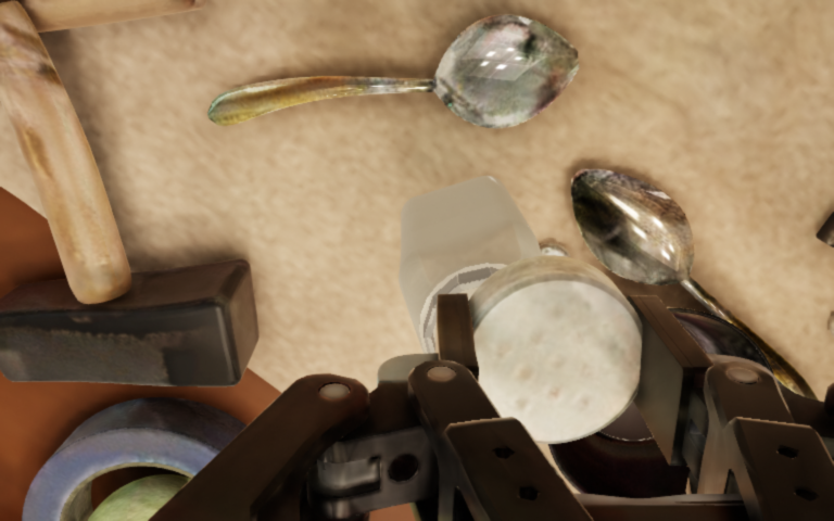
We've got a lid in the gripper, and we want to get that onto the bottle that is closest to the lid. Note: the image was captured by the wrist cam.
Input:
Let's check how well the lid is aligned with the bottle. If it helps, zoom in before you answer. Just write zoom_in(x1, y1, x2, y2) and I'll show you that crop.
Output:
zoom_in(380, 120, 720, 460)
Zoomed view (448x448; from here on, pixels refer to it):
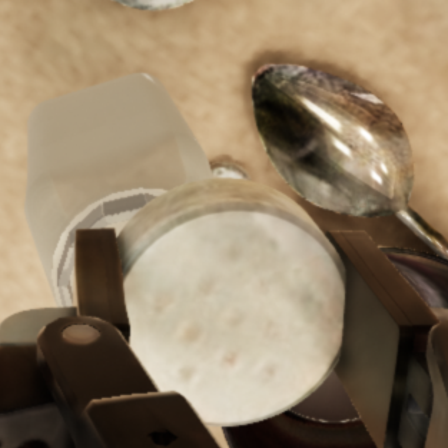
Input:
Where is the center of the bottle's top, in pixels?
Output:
(143,288)
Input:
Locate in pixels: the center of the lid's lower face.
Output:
(214,283)
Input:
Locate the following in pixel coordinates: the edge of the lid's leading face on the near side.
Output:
(184,179)
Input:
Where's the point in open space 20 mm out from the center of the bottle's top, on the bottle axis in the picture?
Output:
(153,331)
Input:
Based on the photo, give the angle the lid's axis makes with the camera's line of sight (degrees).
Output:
25°
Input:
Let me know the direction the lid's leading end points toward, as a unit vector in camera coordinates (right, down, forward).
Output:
[-0.01, -0.30, 0.95]
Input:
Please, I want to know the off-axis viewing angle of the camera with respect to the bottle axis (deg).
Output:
24°
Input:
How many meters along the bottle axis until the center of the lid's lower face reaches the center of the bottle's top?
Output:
0.0232 m
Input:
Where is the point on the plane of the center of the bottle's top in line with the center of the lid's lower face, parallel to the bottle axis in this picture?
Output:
(196,237)
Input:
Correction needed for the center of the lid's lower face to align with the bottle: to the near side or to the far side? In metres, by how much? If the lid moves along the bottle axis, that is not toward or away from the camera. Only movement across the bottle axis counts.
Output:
far side, 0.0074 m
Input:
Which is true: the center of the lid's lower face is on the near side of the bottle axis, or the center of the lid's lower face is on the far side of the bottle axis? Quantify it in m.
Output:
near side, 0.0074 m
